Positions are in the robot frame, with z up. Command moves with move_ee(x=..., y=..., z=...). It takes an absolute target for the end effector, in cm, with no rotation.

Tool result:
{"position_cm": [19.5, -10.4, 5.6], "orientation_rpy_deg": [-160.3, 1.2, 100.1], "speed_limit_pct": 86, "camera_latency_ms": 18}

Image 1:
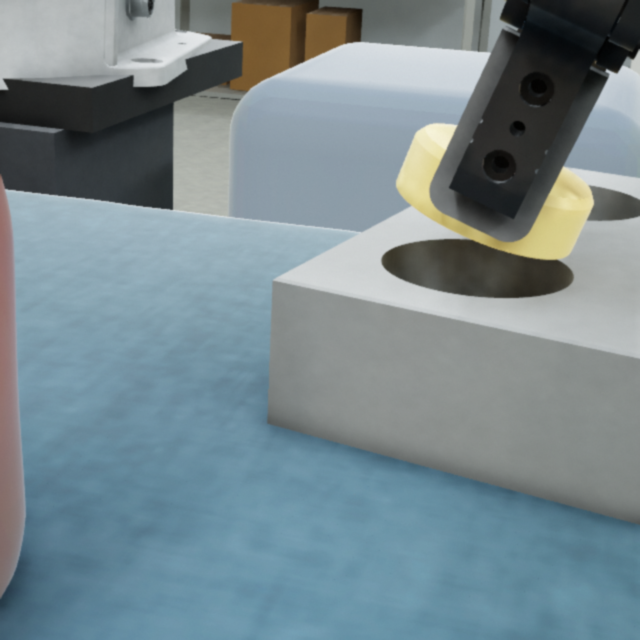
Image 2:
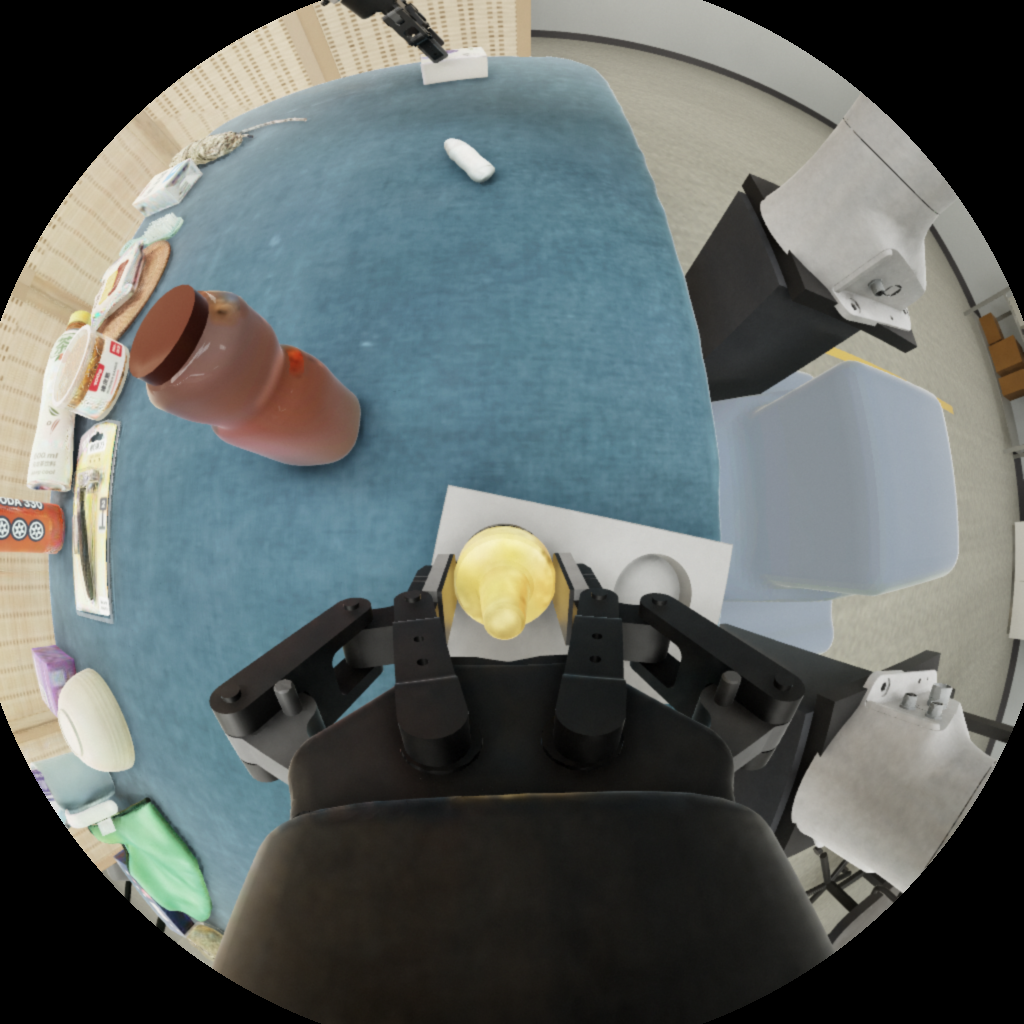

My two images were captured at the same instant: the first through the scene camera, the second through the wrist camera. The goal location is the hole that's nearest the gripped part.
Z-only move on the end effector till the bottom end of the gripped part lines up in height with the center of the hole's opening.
move_ee(x=19.5, y=-10.4, z=4.5)

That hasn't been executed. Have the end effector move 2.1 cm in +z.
move_ee(x=19.5, y=-10.4, z=7.7)
